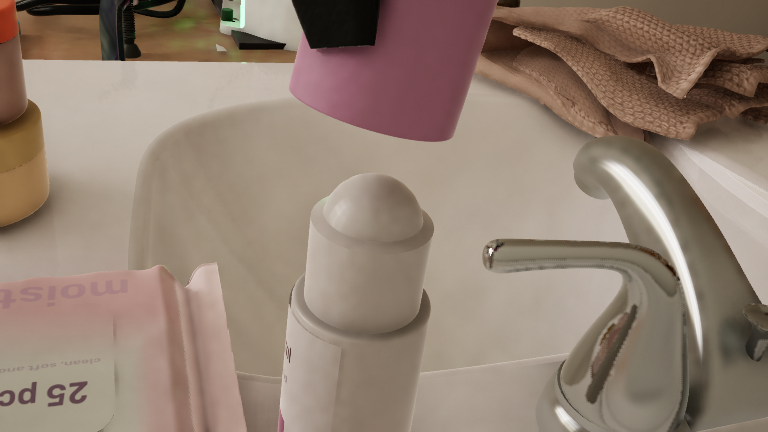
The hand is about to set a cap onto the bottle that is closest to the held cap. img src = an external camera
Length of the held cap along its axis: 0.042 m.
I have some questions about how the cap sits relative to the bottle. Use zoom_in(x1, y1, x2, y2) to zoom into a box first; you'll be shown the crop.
zoom_in(240, 0, 590, 350)
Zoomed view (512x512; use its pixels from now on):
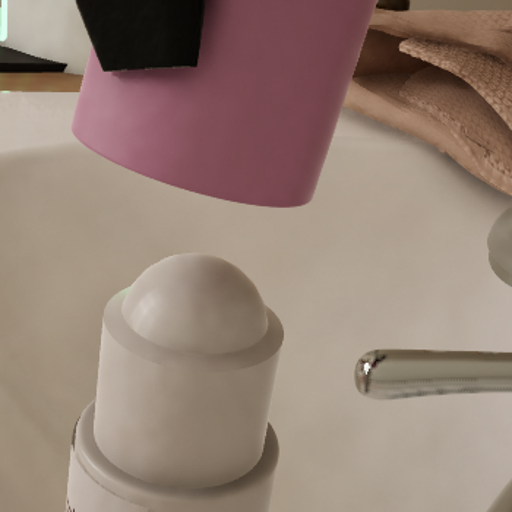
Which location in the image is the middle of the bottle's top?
(202, 262)
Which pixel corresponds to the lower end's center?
(192, 161)
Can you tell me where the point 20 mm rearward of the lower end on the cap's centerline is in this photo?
(232, 26)
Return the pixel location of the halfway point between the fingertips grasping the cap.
(225, 51)
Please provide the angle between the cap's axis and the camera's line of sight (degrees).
78 degrees
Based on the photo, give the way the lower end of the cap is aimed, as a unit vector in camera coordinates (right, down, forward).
[-0.28, 0.90, 0.34]
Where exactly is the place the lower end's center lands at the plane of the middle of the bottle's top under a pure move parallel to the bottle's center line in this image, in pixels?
(178, 279)
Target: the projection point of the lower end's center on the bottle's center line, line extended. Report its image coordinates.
(218, 147)
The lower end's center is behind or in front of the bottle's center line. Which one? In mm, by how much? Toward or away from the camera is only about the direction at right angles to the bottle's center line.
in front, 7 mm
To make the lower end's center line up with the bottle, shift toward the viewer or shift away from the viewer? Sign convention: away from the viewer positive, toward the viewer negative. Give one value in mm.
+7
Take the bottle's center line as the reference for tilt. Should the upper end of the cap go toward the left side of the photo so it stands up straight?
Yes
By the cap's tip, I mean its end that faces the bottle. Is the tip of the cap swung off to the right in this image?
No.
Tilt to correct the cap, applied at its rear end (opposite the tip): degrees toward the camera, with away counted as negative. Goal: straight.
9°
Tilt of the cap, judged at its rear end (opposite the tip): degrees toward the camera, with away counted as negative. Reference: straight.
-9°
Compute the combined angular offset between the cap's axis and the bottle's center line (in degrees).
13 degrees
